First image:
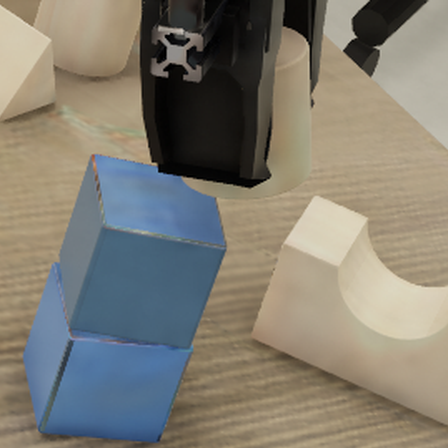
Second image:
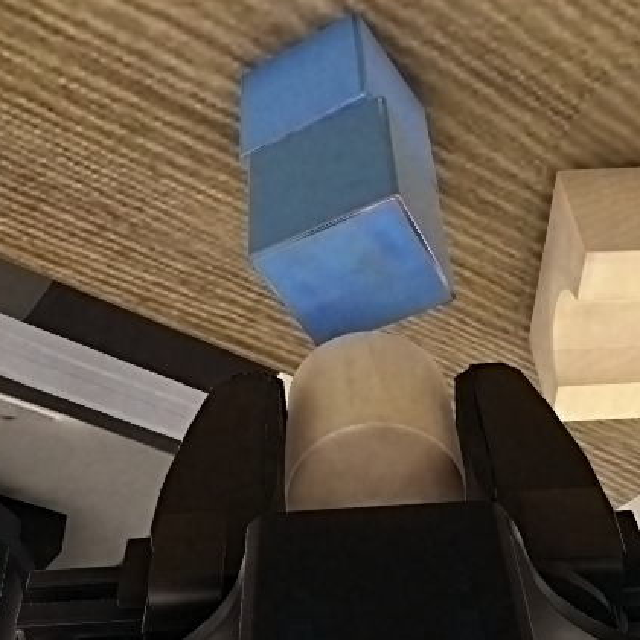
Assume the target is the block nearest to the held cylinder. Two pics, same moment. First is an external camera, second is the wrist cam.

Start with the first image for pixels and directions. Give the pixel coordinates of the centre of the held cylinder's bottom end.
(245, 170)
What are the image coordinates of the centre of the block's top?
(158, 199)
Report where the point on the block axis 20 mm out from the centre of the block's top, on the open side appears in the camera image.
(184, 125)
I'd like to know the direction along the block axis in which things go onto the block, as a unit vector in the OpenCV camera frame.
[-0.29, 0.80, 0.52]
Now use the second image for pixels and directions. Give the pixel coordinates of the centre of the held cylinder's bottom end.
(368, 400)
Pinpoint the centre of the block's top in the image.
(356, 279)
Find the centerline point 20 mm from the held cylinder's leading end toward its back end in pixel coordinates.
(373, 464)
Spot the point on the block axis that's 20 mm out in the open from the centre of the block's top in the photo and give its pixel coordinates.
(363, 363)
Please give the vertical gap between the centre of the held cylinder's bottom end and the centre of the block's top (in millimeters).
15.4
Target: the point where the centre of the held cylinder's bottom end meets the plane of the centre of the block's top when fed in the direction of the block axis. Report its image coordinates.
(362, 338)
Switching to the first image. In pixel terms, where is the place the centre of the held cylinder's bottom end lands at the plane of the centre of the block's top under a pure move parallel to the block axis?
(225, 225)
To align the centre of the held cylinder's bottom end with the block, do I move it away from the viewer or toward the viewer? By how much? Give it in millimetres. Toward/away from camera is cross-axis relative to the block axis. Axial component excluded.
1.3 mm away
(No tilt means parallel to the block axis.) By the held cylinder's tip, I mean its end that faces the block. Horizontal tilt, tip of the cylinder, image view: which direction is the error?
Right
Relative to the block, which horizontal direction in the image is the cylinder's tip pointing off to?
Right
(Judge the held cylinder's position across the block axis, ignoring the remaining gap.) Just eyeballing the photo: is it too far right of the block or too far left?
It's too far right.
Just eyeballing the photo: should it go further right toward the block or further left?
It should go further left.
